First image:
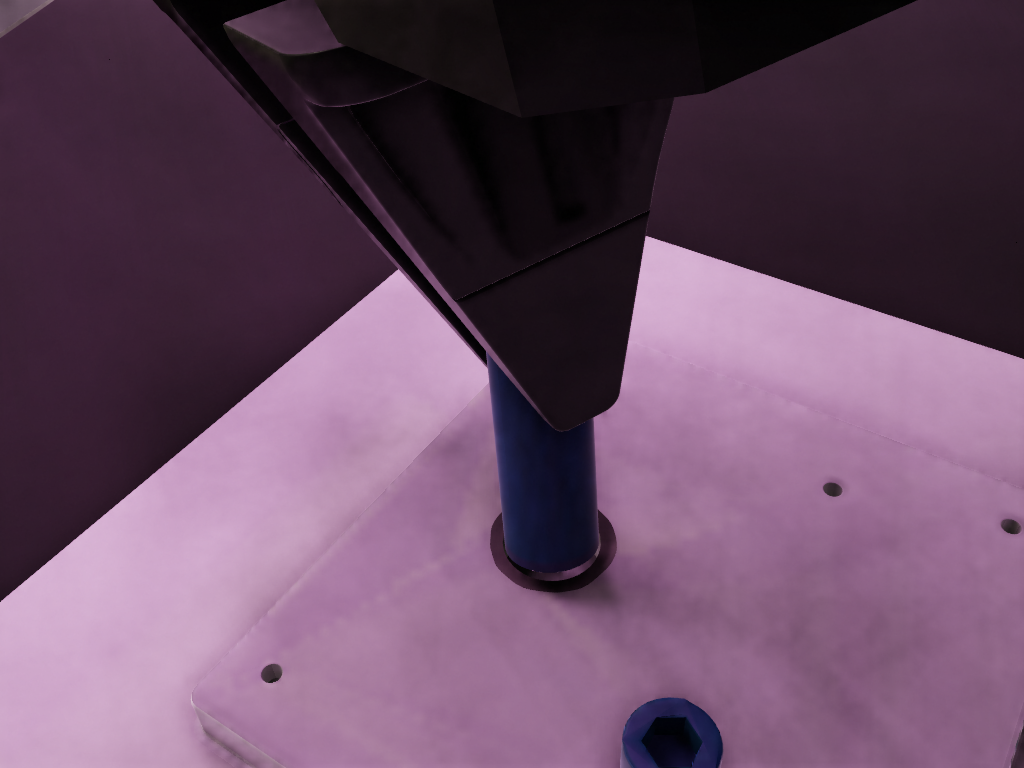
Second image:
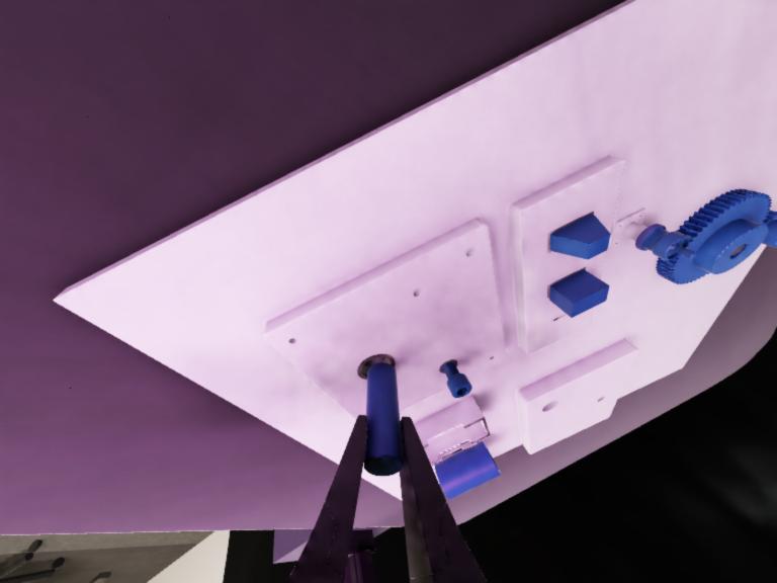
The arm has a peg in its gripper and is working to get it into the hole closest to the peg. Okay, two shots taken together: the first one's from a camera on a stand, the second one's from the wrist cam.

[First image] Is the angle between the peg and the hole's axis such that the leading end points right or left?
right

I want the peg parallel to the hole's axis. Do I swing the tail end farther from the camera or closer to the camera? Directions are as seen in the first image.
closer

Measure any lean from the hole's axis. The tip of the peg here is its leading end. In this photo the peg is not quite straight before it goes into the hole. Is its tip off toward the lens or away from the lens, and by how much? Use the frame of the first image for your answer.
Toward the lens, 14°

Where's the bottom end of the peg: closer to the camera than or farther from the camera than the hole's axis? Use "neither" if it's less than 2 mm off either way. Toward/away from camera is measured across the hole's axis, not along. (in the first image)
closer

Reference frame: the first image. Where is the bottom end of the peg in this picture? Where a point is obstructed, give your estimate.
(552, 544)

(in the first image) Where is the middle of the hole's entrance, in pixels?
(551, 540)

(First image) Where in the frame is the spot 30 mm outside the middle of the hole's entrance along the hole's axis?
(551, 418)

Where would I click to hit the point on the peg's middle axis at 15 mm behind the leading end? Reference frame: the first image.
(547, 471)

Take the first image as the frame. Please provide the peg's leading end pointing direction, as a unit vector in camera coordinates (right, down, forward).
[0.08, 0.88, 0.47]

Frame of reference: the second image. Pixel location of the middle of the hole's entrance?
(376, 367)

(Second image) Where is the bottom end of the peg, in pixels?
(381, 372)

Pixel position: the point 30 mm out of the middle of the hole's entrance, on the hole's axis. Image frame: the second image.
(391, 417)

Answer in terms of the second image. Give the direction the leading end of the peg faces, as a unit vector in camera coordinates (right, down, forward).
[-0.04, -0.52, 0.86]

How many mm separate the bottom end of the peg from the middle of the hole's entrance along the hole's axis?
2.6 mm

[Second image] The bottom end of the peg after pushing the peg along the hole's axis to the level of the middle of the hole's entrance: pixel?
(380, 368)

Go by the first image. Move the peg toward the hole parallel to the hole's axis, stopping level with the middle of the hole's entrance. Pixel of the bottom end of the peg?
(552, 554)

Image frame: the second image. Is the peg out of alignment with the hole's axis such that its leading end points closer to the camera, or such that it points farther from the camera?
farther

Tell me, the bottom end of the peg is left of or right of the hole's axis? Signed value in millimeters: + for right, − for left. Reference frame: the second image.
2.1

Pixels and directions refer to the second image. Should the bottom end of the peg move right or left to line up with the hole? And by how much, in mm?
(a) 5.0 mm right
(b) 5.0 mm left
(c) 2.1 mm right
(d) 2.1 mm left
d
